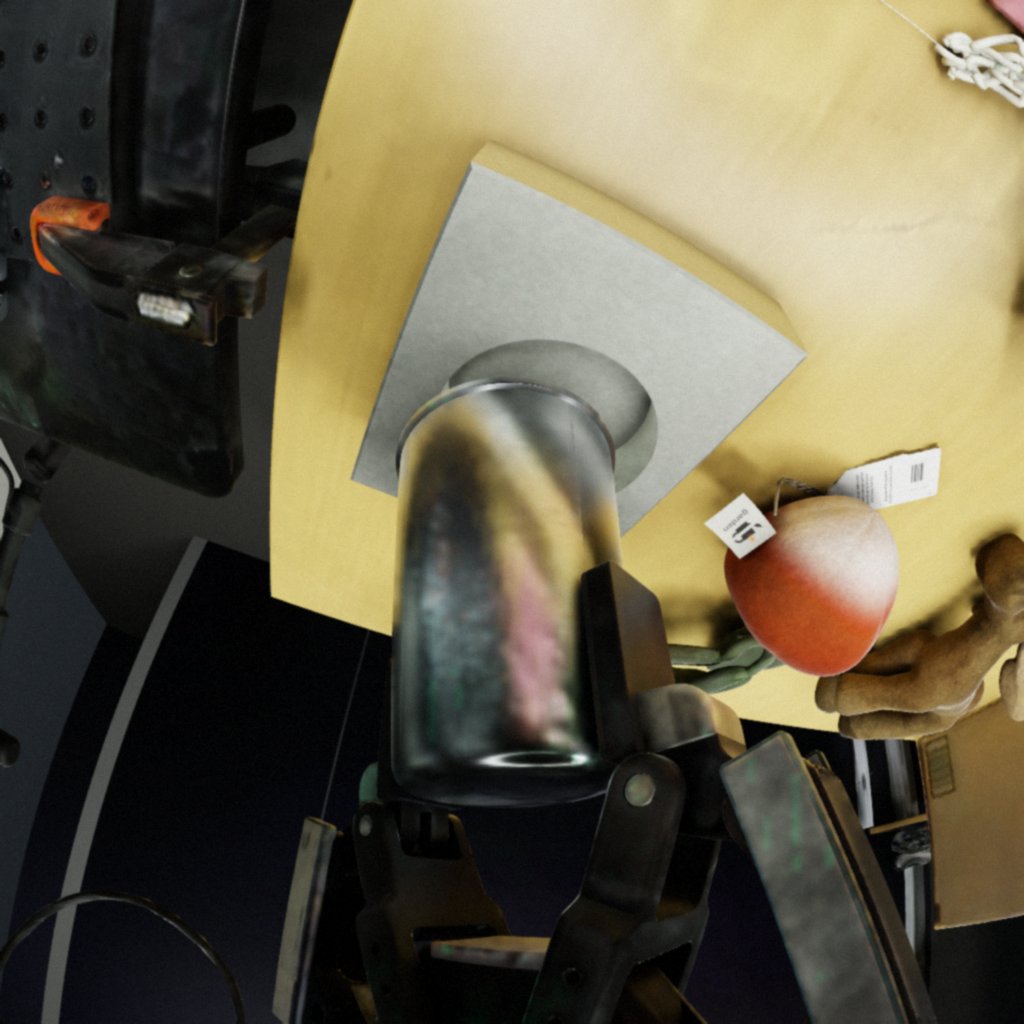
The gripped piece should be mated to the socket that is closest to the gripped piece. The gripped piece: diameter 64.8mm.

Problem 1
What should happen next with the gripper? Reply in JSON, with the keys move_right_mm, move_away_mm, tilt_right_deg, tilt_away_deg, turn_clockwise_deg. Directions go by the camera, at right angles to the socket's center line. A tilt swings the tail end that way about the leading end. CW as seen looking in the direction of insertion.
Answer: {"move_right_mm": 10.6, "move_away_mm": -1.6, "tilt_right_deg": -8, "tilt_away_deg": 2, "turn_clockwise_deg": 0}
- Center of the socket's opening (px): [545, 435]
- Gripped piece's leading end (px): [505, 467]
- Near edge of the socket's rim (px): [561, 340]
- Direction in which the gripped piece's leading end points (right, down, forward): [-0.03, -0.76, 0.65]
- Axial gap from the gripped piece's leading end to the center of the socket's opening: 14.6 mm
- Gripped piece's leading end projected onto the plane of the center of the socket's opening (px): [511, 434]
